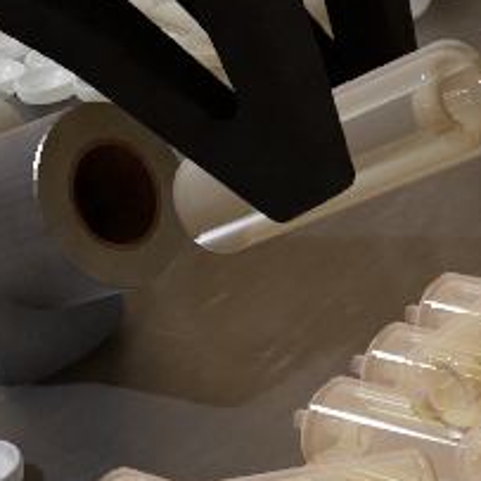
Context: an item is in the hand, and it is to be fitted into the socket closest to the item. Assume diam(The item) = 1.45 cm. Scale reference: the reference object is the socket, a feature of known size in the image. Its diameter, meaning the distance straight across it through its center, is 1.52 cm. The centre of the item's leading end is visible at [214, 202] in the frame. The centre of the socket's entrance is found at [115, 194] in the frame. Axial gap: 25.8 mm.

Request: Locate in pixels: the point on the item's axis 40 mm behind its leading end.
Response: [414, 117]

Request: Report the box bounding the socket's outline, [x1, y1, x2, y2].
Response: [73, 143, 156, 245]

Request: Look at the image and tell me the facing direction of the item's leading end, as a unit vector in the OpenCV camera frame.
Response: [-0.69, 0.21, 0.69]

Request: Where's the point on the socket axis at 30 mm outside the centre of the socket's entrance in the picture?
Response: [250, 150]

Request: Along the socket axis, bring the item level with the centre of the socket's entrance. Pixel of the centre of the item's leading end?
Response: [99, 237]

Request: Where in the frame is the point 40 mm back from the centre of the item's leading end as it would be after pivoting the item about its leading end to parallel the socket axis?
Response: [426, 138]

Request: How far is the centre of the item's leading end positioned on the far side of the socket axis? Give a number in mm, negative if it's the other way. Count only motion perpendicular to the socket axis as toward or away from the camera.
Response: -5.4

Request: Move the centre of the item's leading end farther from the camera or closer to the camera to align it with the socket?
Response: farther
